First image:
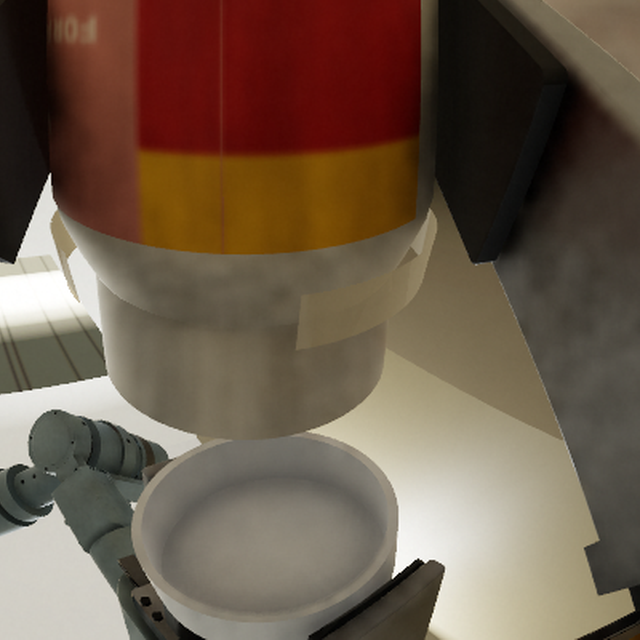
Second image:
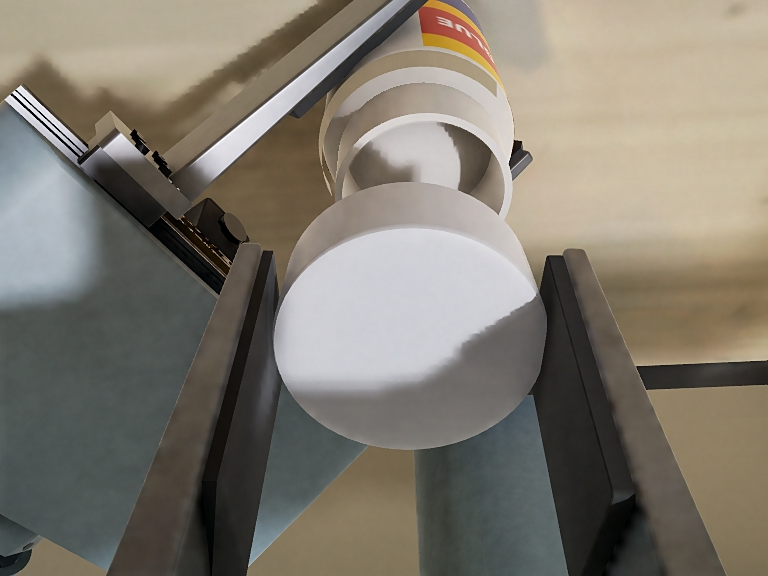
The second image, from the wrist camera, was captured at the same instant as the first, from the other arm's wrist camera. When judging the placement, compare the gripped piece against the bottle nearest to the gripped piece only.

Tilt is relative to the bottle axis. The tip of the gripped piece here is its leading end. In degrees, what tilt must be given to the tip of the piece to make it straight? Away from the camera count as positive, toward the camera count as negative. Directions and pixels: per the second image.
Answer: -8°

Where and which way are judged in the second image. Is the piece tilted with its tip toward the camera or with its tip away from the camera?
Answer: It's tilted 8° with its tip away from the camera.

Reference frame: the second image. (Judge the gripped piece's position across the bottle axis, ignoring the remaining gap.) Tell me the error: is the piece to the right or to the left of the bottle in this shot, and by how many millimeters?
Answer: To the left, 5.1 millimeters

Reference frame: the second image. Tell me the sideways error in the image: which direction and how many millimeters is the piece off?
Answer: Left, 5.1 mm
